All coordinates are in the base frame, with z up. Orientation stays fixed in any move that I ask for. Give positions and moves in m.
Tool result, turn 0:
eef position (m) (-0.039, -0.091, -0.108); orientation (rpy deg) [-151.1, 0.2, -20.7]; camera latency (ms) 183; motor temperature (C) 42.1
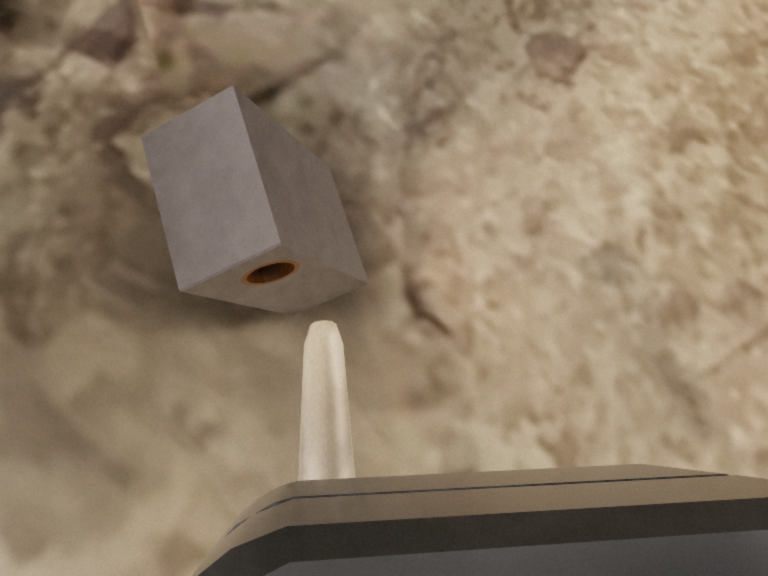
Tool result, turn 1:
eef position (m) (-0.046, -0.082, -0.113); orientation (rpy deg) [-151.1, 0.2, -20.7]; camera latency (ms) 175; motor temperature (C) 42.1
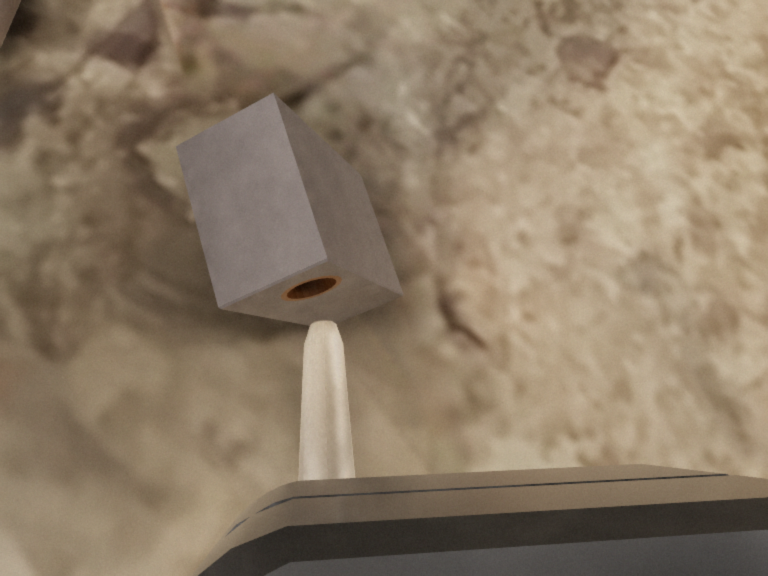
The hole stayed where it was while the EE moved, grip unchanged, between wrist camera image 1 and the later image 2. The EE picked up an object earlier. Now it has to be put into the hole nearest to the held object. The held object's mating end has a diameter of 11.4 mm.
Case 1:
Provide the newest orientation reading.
[-151.1, 0.2, -20.7]
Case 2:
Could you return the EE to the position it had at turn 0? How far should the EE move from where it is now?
(0.007, -0.009, 0.005)
